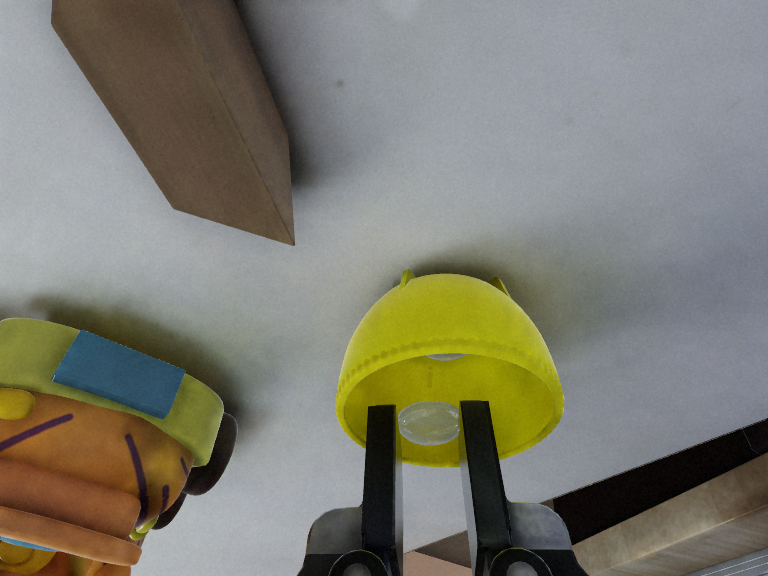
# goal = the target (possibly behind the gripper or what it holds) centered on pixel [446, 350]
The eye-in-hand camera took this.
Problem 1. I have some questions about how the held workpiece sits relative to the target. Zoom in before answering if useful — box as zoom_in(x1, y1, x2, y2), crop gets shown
zoom_in(340, 300, 520, 480)
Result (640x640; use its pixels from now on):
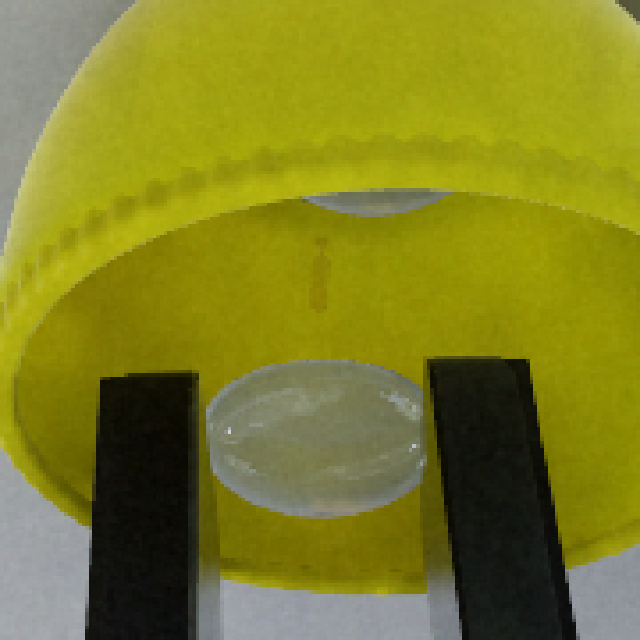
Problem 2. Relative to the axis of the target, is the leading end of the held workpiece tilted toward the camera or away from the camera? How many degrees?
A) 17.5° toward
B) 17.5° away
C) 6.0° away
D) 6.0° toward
D
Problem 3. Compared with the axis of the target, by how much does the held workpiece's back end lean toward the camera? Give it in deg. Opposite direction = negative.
-6.0
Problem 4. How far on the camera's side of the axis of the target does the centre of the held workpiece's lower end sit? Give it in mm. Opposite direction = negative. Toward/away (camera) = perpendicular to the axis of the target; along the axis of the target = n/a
-4.0
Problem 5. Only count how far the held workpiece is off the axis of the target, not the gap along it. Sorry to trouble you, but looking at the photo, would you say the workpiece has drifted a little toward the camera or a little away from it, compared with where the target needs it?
away
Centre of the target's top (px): (378, 177)
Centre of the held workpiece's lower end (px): (321, 404)
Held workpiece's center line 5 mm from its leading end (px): (323, 466)
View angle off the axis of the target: 52.2°
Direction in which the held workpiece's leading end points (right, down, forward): [0.02, -0.78, 0.63]
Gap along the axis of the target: 18.9 mm
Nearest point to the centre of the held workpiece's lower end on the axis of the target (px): (392, 375)
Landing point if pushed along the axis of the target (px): (313, 209)
